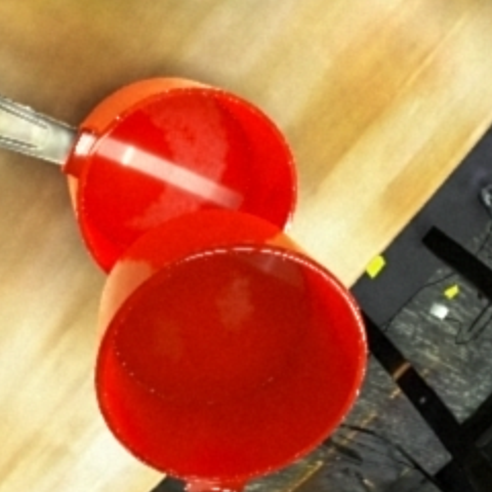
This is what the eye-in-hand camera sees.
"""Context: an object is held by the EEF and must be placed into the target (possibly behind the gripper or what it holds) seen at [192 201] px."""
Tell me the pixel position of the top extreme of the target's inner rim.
[201, 93]
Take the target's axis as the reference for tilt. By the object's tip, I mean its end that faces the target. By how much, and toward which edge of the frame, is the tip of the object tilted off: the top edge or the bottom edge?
5° toward the bottom edge
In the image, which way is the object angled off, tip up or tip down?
Tip down
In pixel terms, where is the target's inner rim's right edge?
[291, 204]
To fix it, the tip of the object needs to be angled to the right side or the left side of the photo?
It needs to be angled to the left side.
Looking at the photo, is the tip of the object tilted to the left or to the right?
To the right.
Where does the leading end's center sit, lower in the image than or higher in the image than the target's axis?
lower
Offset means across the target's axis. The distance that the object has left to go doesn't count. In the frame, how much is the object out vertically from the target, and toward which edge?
18.6 mm, toward the bottom edge
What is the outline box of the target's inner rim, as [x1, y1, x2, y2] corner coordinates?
[82, 95, 291, 297]
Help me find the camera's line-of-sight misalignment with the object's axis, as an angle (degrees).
28 deg
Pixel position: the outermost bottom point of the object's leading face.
[199, 406]
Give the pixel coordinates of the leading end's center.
[210, 315]
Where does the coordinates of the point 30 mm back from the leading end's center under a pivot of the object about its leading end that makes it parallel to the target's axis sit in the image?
[250, 383]
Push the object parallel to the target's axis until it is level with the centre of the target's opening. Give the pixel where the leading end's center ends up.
[173, 255]
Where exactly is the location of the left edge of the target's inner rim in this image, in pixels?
[82, 203]
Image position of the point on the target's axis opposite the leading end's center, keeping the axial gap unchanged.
[236, 252]
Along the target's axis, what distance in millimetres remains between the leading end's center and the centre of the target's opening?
38.4 mm
